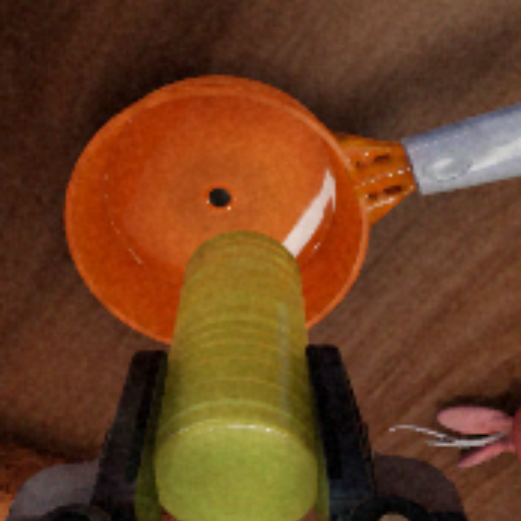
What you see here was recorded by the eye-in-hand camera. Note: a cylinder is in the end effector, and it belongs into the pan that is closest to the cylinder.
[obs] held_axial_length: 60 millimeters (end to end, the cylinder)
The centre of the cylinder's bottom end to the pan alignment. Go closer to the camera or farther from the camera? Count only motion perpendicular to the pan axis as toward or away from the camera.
Farther
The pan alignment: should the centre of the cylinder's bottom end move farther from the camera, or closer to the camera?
Farther
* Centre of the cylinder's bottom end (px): (242, 279)
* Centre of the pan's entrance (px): (215, 234)
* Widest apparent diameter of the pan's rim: 288 px
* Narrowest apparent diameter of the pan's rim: 250 px
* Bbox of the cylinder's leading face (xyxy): [184, 228, 301, 325]
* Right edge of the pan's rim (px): (359, 244)
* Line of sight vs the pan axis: 30°
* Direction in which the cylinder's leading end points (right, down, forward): [0.05, -0.47, 0.88]
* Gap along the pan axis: 28 mm
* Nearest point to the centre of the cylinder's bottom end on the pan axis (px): (209, 290)
